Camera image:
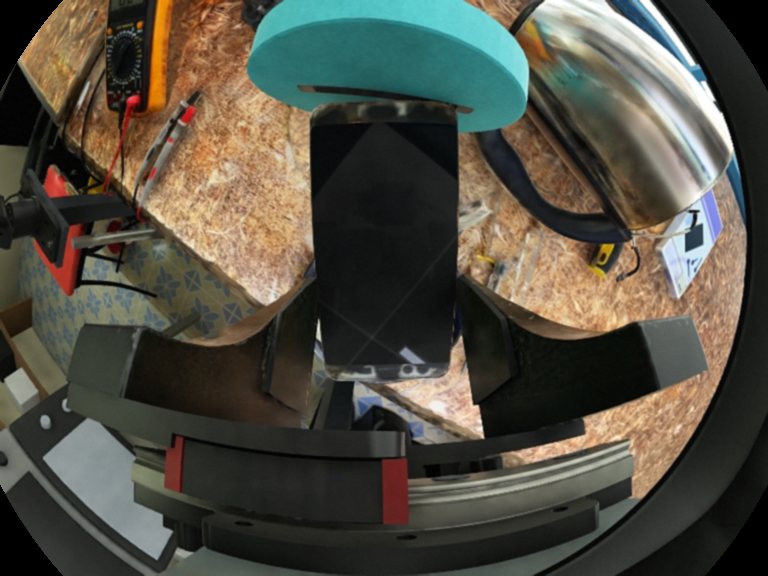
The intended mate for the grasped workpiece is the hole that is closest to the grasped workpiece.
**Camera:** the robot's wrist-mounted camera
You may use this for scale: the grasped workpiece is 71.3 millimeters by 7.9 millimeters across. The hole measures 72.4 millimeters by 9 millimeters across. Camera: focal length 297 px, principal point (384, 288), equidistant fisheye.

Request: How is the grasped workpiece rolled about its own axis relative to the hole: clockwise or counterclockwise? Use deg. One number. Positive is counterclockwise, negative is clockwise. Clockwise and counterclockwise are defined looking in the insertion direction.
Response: -1
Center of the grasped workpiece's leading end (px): (383, 102)
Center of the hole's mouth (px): (384, 95)
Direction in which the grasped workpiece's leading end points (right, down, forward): [-0.02, -0.96, -0.28]
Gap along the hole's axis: 4.8 mm
